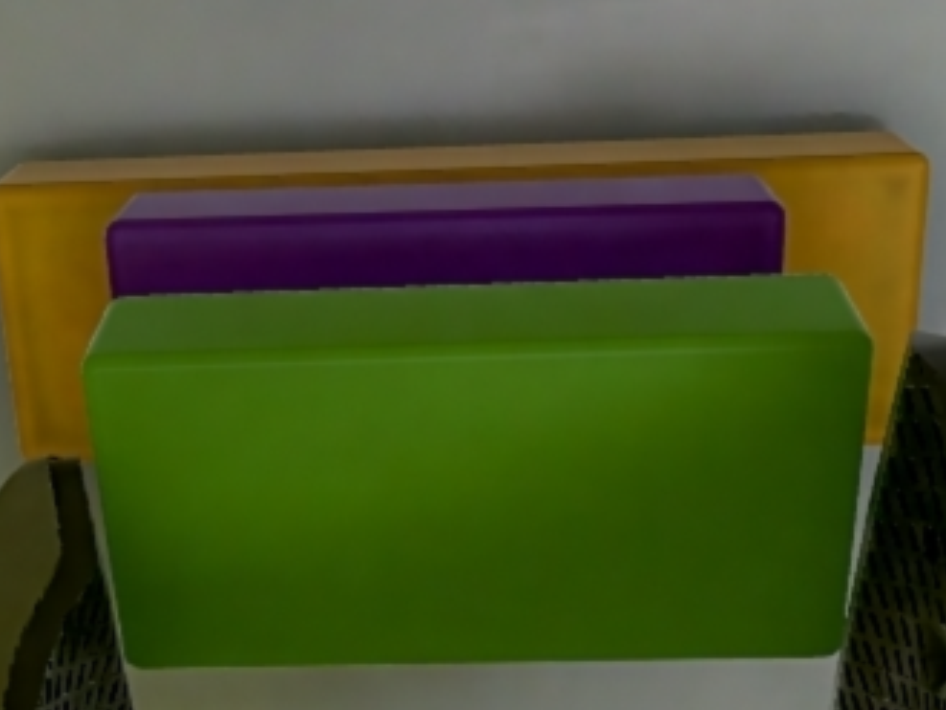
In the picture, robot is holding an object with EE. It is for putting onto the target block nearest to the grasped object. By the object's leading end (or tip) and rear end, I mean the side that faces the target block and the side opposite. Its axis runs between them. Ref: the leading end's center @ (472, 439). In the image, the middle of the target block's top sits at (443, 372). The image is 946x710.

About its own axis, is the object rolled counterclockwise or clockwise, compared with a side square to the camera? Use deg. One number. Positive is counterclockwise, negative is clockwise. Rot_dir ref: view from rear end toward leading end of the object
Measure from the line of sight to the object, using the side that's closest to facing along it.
-1
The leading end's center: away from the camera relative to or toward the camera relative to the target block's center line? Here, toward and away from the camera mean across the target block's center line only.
away
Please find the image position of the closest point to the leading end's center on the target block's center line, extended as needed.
(442, 404)
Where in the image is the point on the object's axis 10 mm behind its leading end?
(474, 498)
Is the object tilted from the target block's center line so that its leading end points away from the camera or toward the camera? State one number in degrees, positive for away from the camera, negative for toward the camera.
-7
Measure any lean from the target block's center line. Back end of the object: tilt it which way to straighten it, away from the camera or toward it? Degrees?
Toward the camera, 7°
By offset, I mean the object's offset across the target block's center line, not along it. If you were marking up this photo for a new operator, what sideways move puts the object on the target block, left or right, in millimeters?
Left, 3 mm
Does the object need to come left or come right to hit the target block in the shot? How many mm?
Left, 3 mm
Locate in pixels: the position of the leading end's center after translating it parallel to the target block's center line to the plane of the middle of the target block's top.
(471, 407)
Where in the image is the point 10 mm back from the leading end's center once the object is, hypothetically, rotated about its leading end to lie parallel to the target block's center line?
(472, 485)
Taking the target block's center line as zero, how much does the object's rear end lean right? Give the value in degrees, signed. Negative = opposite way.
1
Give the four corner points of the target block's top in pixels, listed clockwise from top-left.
(96, 219), (793, 199), (775, 519), (129, 529)
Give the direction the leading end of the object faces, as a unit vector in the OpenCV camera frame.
[0.05, -0.47, 0.88]
